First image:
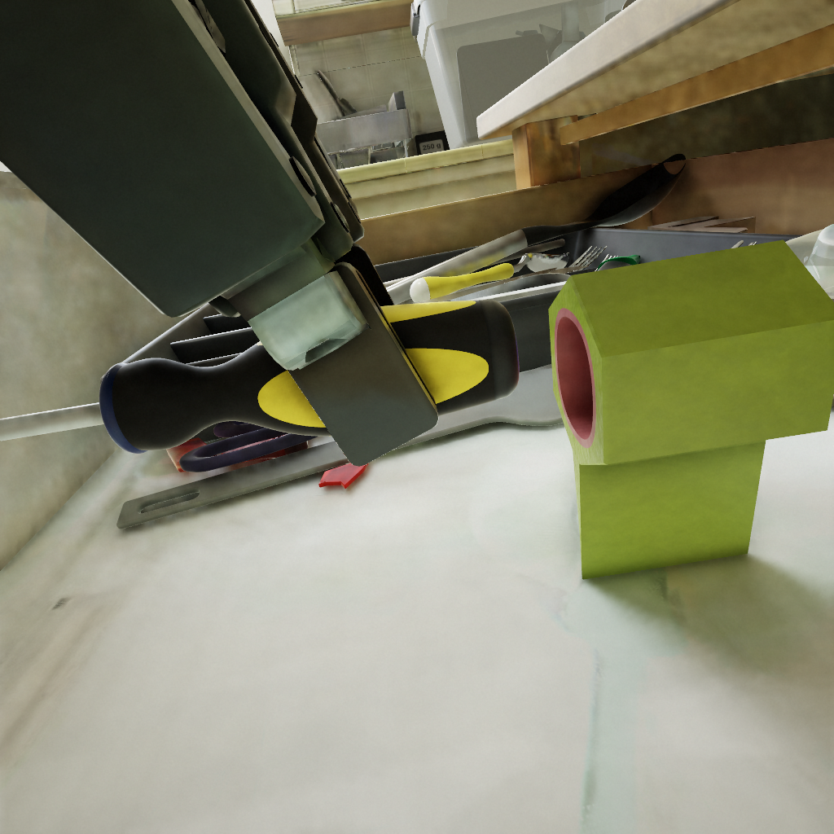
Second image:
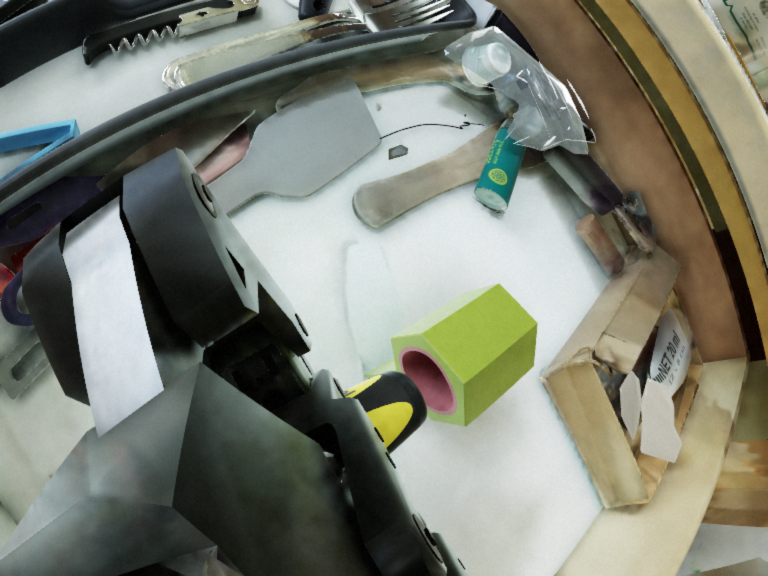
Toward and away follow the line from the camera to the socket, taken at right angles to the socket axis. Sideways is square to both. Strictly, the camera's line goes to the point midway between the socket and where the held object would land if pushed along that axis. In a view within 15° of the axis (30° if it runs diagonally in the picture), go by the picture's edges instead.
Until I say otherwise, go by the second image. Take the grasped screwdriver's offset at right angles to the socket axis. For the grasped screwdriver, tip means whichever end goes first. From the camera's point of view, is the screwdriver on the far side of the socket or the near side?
The near side
